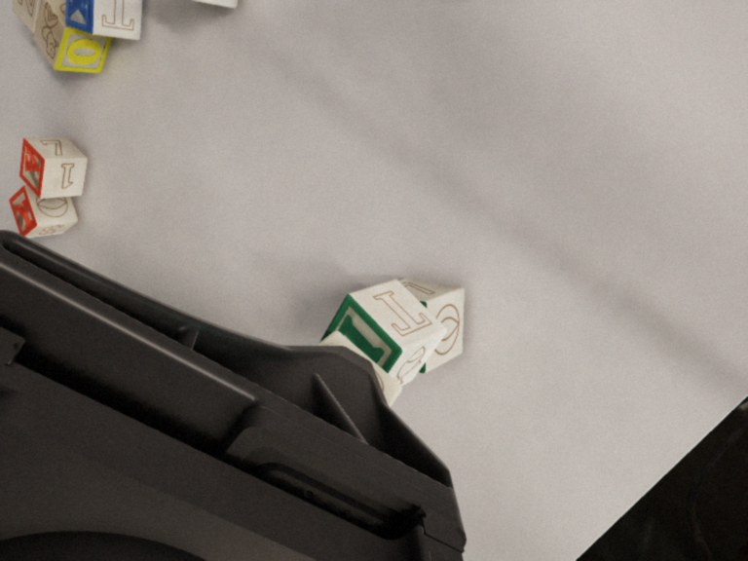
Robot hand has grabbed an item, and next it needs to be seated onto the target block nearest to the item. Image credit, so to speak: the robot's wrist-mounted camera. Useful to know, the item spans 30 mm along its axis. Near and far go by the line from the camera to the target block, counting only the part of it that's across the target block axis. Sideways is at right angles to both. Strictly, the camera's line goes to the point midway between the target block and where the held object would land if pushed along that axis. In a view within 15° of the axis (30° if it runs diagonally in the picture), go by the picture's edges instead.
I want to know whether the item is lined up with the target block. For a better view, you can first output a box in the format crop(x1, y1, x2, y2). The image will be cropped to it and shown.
crop(280, 301, 540, 561)
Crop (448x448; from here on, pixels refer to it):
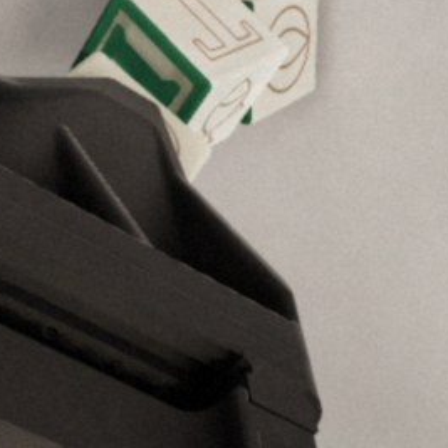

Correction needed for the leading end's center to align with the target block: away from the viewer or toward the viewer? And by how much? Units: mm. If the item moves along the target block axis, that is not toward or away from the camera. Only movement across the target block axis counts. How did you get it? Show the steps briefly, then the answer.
Leading end at (113, 149), target block at (131, 85)
Gap along the axis ≈ 12.9 mm
Pushed straight on, it lands at (153, 129)
Its miss has a component of 1.2 px toward the viewer
Scale that way ≈ 3.49 px/mm
Offset = 1.2 / 3.49 = 0.3 mm
=> Away, 0.3 mm

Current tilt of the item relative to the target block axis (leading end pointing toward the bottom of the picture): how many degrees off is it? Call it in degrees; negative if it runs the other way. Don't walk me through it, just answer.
-9

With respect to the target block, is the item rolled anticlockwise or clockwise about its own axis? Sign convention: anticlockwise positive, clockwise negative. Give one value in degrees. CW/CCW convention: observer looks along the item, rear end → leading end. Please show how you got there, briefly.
Across its leading end, its midline runs from (56, 100) to (170, 199)
Matched to the target block, that would run from (54, 103) to (172, 196)
So it's rolled about 3° clockwise
=> -3

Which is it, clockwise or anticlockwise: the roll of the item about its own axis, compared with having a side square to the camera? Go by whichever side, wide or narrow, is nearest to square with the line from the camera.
Anticlockwise

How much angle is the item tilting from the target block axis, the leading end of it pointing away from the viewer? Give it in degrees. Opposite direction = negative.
20

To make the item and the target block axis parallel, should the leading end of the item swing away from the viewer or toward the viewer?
Toward

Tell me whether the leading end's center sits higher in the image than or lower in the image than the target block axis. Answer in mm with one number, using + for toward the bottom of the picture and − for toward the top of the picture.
10.2

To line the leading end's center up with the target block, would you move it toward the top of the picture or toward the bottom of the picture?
Up
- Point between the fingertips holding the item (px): (74, 156)
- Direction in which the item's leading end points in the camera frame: [0.28, -0.19, 0.94]
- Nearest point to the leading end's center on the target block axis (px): (90, 102)
